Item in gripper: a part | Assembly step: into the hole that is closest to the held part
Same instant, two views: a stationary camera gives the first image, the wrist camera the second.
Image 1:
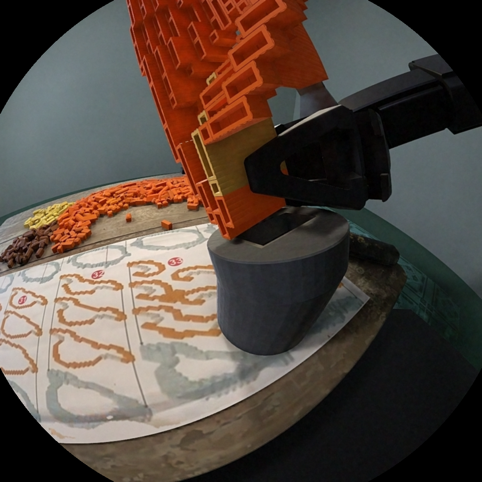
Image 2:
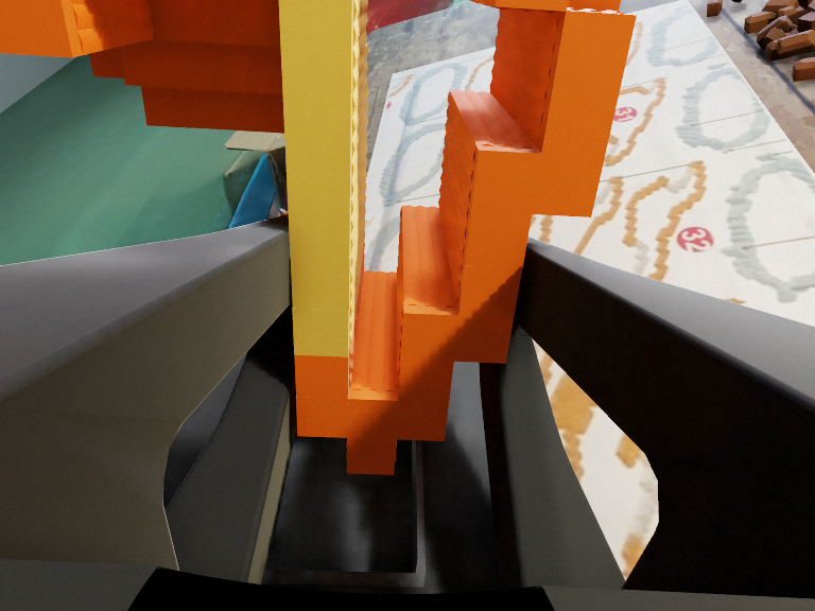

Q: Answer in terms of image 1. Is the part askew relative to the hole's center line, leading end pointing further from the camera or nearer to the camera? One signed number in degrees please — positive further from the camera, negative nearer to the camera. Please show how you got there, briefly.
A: Leading end at [257, 220]
50 mm back along its center line: [225, 123]
If it were straight, that would be at [237, 122]
The difference has a component of 2.0 px nearer to the camera
At about 0.53 px/mm, that's 2.0 / 0.53 = 3.8 mm
Its tail end leans asin(3.8 / 50) = 4° that way, so its leading end points further from the camera
Answer: +4
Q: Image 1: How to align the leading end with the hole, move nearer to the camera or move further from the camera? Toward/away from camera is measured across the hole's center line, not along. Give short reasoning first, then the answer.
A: Image 1: leading end at [257, 220], hole at [276, 225]
Image 2: leading end at [374, 392], hole at [346, 451]
Let g be the gap along the axis, d the offset away from image 1's camera, and s the offset to the right in image 1
s ≈ -9.5 mm
In image 1 it looks 4.1 mm out along the axis: 0.95 g + 0.33 d + 0.02 s = 4.1
In image 2 it looks 9.9 mm out along the axis: 0.63 g - 0.57 d - 0.52 s = 9.9
Solving: g = 5.4 mm, d = -2.7 mm
Answer: further
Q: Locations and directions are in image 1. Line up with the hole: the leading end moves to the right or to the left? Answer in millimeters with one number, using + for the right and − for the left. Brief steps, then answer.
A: Leading end at [257, 220], hole at [276, 225]
Gap along the axis ≈ 5.4 mm
Pushed straight in, it lands at [259, 230]
Its miss has a component of 18.2 px to the left
Scale that way ≈ 1.91 px/mm
Offset = 18.2 / 1.91 = 9.5 mm
Answer: +9.5
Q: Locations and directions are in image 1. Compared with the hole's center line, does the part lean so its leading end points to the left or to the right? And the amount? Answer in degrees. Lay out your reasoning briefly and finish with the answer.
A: Leading end at [257, 220]
50 mm back along its center line: [225, 123]
If it were straight, that would be at [237, 122]
The difference has a component of 11.3 px to the left
At about 2.16 px/mm, that's 11.3 / 2.16 = 5.2 mm
Its tail end leans asin(5.2 / 50) = 6° that way, so its leading end points to the right
Answer: 6 deg right
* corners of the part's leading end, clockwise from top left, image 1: [222, 237], [276, 205], [286, 205], [231, 240]
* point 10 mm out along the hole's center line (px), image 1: [274, 207]
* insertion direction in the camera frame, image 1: [0.20, 0.91, 0.37]
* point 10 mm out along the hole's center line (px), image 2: [345, 410]
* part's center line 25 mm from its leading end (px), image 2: [380, 263]
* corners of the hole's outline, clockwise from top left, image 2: [296, 365], [414, 369], [417, 573], [249, 569]
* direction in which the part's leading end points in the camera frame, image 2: [-0.06, 0.87, 0.49]
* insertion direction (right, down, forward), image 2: [-0.05, 0.80, 0.59]
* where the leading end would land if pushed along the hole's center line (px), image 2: [374, 413]
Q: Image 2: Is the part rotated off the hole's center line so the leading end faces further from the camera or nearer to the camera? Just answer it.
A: nearer
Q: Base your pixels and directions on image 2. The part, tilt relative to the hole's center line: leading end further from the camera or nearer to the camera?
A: nearer
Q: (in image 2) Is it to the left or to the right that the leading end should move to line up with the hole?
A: left
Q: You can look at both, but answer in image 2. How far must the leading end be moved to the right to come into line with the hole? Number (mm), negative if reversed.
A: -4.9
